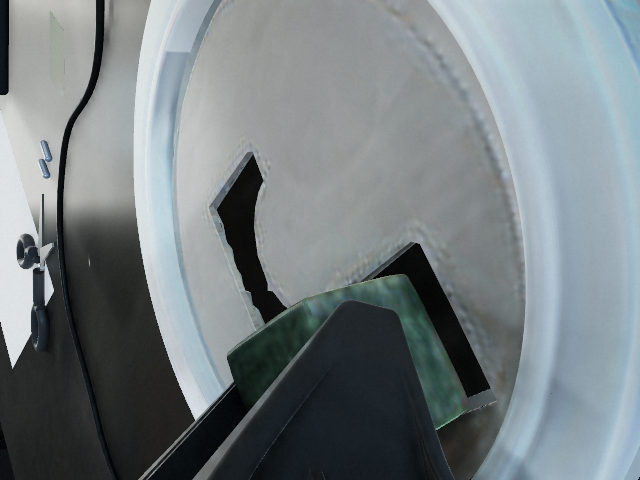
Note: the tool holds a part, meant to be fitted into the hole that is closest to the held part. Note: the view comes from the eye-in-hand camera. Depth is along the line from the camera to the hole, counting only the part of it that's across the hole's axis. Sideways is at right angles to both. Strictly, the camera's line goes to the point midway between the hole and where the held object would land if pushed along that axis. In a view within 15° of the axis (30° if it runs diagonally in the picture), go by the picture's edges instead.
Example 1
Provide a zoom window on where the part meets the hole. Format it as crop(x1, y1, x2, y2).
crop(190, 140, 530, 480)
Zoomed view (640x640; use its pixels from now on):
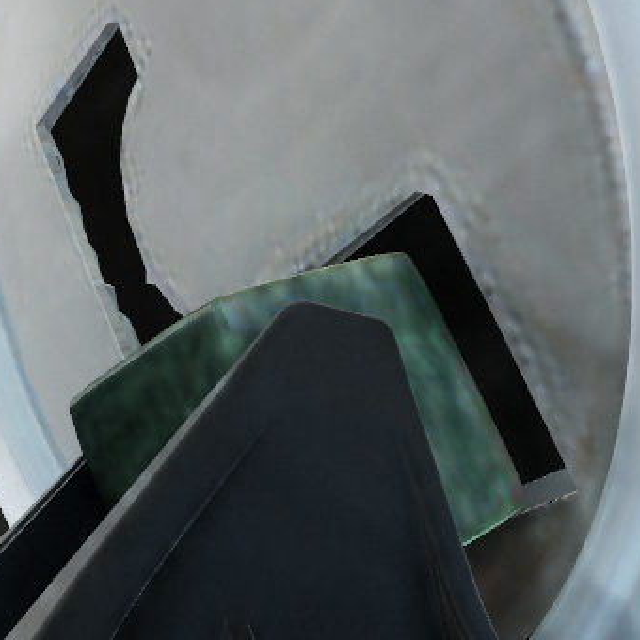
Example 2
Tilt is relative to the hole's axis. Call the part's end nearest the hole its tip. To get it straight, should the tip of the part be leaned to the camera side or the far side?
Lean it 7° to the camera side.
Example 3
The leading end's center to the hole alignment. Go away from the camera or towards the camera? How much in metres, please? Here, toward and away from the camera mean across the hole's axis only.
0.002 m towards
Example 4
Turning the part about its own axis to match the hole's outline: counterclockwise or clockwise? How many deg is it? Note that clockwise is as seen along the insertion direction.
1 degree counterclockwise
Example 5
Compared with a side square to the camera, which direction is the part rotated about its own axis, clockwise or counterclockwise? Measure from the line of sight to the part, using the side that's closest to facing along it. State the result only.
counterclockwise
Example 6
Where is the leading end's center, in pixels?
[378, 415]
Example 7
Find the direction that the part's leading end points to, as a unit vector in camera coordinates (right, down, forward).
[0.71, -0.11, 0.70]
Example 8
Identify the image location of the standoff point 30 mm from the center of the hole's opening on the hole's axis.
[180, 472]
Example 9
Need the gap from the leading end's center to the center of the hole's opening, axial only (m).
0.002
